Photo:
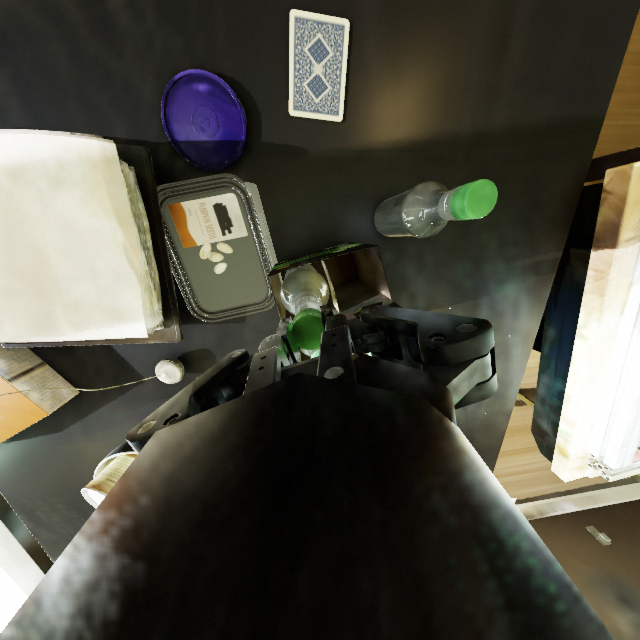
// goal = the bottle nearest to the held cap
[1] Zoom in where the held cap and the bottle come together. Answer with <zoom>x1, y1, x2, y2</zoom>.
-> <zoom>260, 280, 360, 380</zoom>
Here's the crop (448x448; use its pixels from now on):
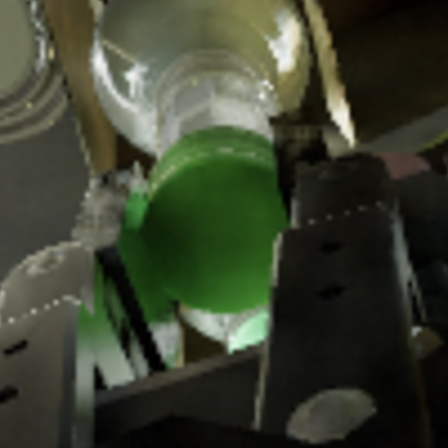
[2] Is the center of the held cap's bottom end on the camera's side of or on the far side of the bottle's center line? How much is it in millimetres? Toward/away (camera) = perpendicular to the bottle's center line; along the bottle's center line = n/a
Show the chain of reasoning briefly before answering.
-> Leading end at (224, 197), bottle at (221, 152)
Gap along the axis ≈ 10.3 mm
Pushed straight on, it lands at (219, 176)
Its miss has a component of 23.4 px away from the camera
Scale that way ≈ 5.5 px/mm
Offset = 23.4 / 5.5 = 4.3 mm
Answer: 4.3 mm to the far side
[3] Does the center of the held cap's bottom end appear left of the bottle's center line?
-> Yes
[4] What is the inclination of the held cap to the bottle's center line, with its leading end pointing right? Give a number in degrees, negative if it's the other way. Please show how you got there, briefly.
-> Leading end at (224, 197)
10 mm back along its center line: (225, 221)
If it were straight, that would be at (228, 220)
The difference has a component of 3.7 px left
At about 6.5 px/mm, that's 3.7 / 6.5 = 0.6 mm
Its back end leans asin(0.6 / 10) = 3° that way, so its leading end points right
Answer: 3
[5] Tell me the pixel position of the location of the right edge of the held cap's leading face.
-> (299, 183)
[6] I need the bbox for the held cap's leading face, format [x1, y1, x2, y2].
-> [147, 124, 300, 267]
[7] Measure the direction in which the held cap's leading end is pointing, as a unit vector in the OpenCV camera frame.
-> [-0.06, -0.35, 0.94]
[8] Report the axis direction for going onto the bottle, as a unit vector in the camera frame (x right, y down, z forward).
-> [-0.11, -0.33, 0.94]
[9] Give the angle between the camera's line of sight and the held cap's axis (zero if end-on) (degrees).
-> 21
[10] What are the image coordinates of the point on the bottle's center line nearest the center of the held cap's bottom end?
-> (226, 172)
